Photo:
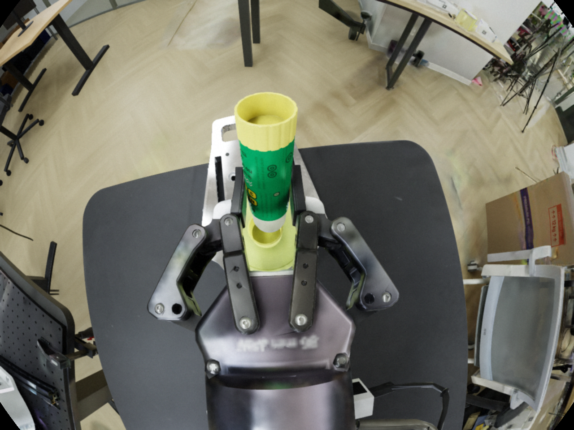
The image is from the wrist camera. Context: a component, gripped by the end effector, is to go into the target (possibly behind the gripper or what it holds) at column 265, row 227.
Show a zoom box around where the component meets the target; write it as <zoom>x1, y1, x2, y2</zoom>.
<zoom>190, 120, 350, 280</zoom>
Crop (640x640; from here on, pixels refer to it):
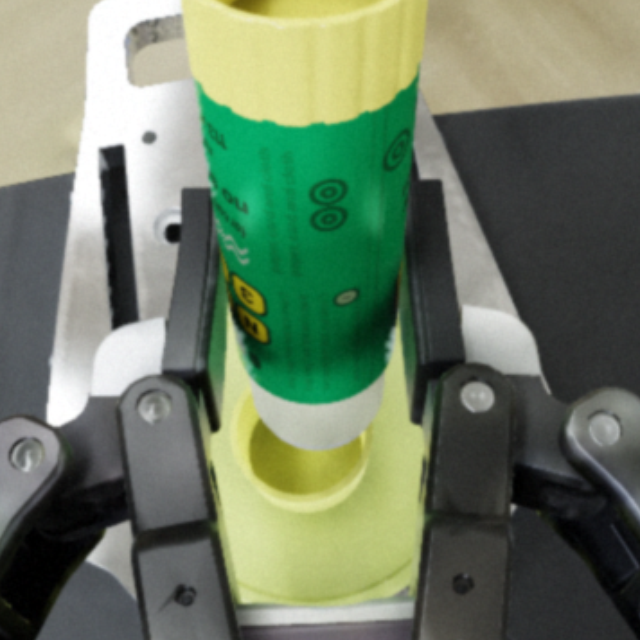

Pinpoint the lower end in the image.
(318, 398)

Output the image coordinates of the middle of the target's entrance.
(301, 431)

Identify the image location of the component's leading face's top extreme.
(319, 348)

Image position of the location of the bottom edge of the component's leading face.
(317, 452)

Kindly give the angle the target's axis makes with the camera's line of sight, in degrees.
10 degrees

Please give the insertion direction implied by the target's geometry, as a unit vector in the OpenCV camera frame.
[-0.05, 0.22, 0.97]

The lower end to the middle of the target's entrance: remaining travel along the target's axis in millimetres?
Hard to tell from nearly end-on: about 2 to 23 mm. A look from the side would help.

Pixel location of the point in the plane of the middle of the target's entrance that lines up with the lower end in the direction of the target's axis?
(318, 405)

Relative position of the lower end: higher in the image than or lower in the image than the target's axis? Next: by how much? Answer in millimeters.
higher, 5.8 mm

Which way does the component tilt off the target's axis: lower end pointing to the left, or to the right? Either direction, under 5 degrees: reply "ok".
ok

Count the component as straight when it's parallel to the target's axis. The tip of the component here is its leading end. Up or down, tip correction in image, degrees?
Up 17°

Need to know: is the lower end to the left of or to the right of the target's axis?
right

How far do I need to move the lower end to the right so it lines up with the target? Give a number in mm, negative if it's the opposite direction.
-3.7
